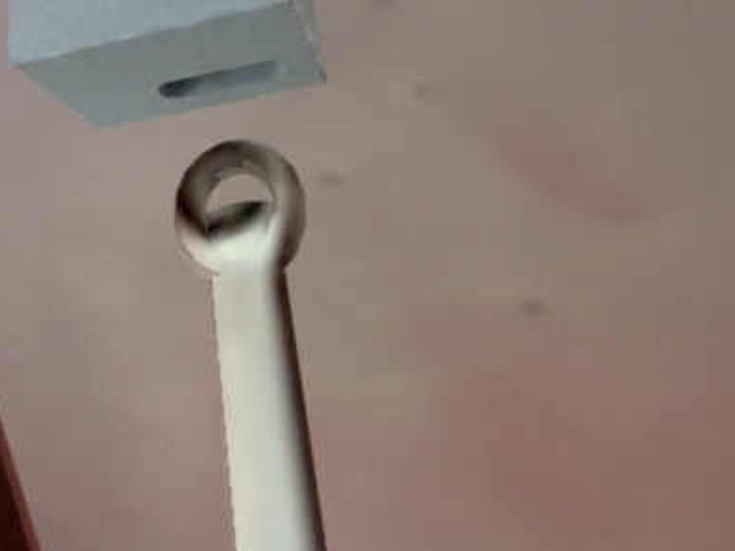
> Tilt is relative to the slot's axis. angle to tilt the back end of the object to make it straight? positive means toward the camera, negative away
-7°
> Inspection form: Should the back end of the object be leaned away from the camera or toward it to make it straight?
The back end should be leaned 7° away from the camera.
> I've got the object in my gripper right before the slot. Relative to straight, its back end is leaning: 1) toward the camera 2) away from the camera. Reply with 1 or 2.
1
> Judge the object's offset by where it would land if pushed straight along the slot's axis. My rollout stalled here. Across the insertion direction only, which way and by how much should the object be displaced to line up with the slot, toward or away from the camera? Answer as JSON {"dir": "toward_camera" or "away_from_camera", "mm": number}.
{"dir": "away_from_camera", "mm": 7.3}
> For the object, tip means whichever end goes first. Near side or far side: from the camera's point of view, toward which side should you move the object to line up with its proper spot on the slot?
Far side
